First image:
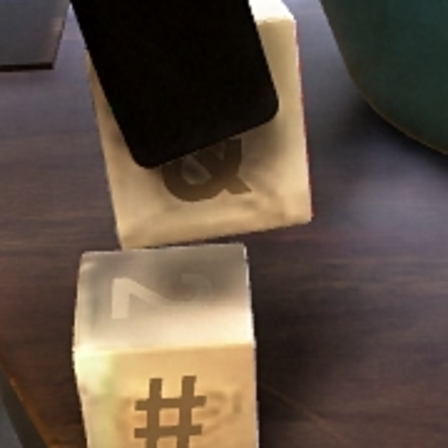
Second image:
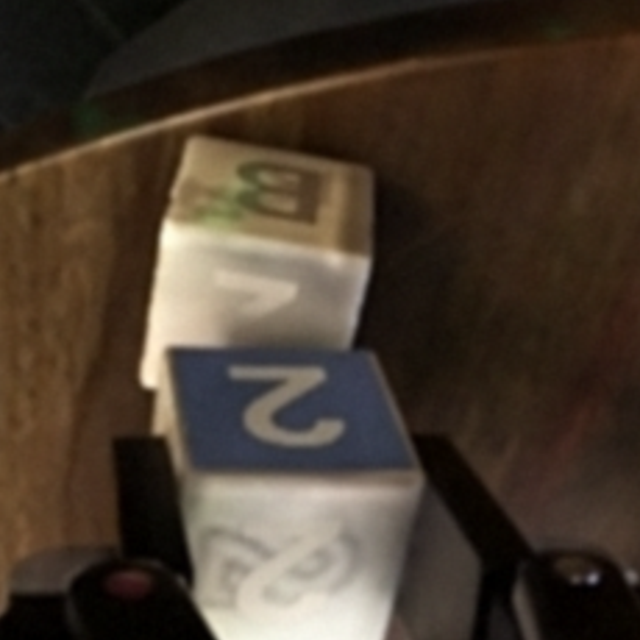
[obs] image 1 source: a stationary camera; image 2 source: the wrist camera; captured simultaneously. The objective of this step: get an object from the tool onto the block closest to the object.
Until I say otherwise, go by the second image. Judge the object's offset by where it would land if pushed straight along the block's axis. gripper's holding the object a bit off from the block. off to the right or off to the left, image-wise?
to the right
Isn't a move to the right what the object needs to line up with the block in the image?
No
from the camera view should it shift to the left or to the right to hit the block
to the left
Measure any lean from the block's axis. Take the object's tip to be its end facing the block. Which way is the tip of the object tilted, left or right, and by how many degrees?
Left, 13 degrees
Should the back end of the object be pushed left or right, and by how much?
Left, 13°
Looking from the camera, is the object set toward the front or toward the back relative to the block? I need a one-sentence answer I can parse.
It is set toward the back.
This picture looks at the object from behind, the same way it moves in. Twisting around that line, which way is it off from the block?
Counterclockwise.
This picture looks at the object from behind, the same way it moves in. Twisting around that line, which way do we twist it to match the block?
Clockwise.
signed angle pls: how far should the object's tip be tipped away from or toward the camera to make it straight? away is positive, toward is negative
-4°
